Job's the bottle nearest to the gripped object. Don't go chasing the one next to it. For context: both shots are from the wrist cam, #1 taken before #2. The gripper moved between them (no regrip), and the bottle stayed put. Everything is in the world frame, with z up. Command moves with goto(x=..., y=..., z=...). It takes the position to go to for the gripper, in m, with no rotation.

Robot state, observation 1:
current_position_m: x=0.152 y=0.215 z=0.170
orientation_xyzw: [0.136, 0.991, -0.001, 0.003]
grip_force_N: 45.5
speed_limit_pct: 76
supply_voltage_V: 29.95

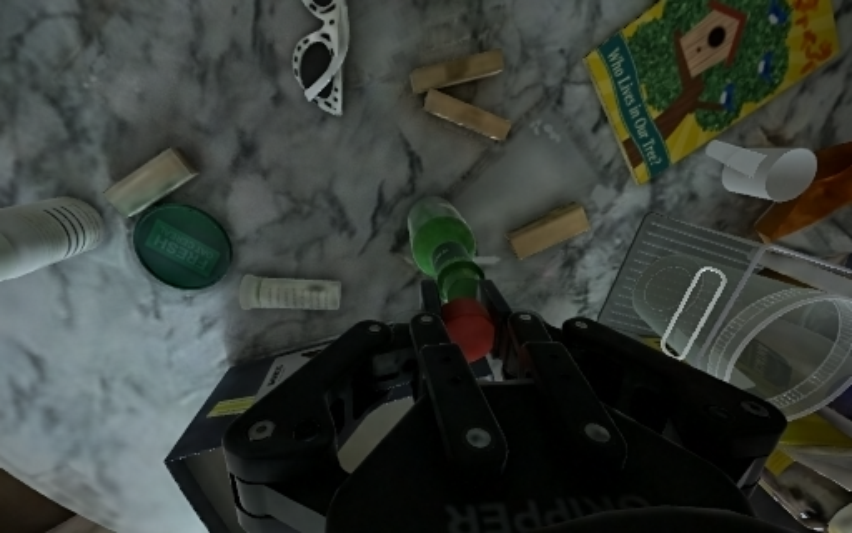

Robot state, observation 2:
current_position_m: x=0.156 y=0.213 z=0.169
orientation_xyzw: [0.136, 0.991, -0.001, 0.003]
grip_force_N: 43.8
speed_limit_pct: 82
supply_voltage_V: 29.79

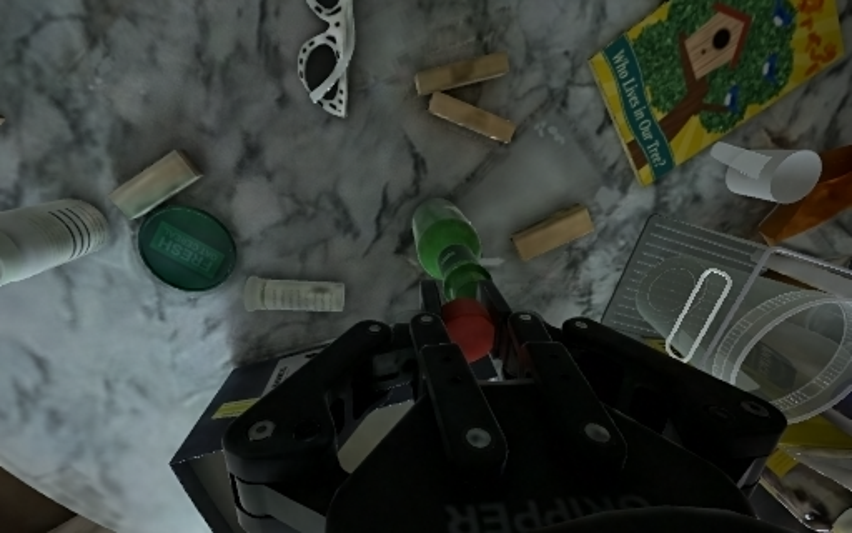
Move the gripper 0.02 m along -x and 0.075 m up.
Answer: goto(x=0.136, y=0.213, z=0.244)
